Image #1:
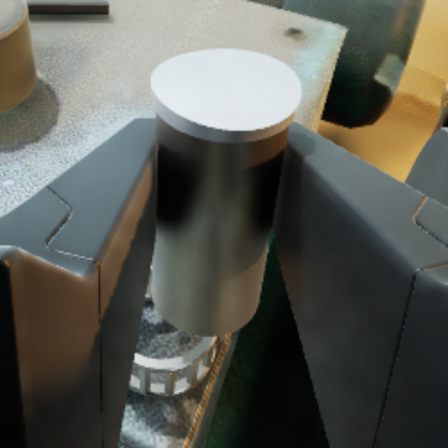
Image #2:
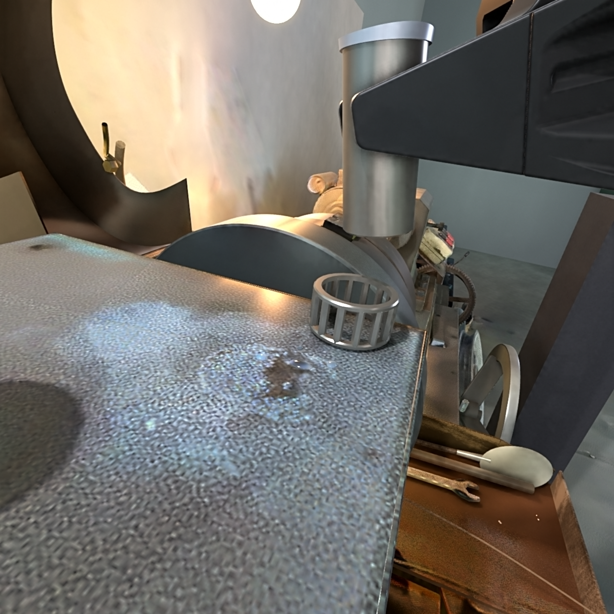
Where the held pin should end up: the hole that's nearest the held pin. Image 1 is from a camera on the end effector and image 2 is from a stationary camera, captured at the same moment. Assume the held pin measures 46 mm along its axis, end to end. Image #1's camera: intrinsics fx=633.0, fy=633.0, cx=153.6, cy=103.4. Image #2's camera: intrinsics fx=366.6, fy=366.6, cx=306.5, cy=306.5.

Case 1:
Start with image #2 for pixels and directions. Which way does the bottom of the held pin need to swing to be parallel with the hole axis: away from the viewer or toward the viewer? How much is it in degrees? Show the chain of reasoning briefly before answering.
If it were straight, the held pin would be seen about 77° from end-on
It's seen about 75° from end-on
Its rear end leans 77 - 75 = 2° toward the viewer, so its bottom points away from the viewer
Answer: 2° toward
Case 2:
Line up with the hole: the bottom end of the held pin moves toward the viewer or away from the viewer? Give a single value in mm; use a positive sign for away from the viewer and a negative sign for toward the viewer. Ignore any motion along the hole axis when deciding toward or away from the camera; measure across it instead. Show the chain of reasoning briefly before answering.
Image #2: bottom at [377, 229], hole at [356, 289]
Image #1: bottom at [204, 292], hole at [161, 311]
Let g be the gap along the axis, d the offset away from image #2's camera, and s the offset to the right in image #2
s ≈ 2.5 mm
In image #2 it looks 18.0 mm out along the axis: 0.93 g + 0.38 d = 18.0
In image #1 it looks 7.9 mm across the axis (right is positive): 0.98 d - 0.22 s = 7.9
Solving: g = 15.8 mm, d = 8.6 mm
Answer: -8.6
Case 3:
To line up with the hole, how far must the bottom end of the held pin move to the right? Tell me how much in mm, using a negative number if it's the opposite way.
-2.5
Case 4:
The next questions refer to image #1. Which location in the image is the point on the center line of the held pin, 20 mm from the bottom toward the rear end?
[212, 213]
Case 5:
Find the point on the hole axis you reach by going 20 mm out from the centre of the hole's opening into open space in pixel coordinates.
[163, 257]
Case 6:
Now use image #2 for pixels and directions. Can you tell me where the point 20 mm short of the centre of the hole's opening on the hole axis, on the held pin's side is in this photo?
[369, 219]
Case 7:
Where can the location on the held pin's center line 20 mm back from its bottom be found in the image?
[380, 153]
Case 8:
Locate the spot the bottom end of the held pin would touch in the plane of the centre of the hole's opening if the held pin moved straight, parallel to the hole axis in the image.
[367, 280]
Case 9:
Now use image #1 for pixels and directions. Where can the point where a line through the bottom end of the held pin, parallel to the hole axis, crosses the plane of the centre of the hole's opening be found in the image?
[199, 333]
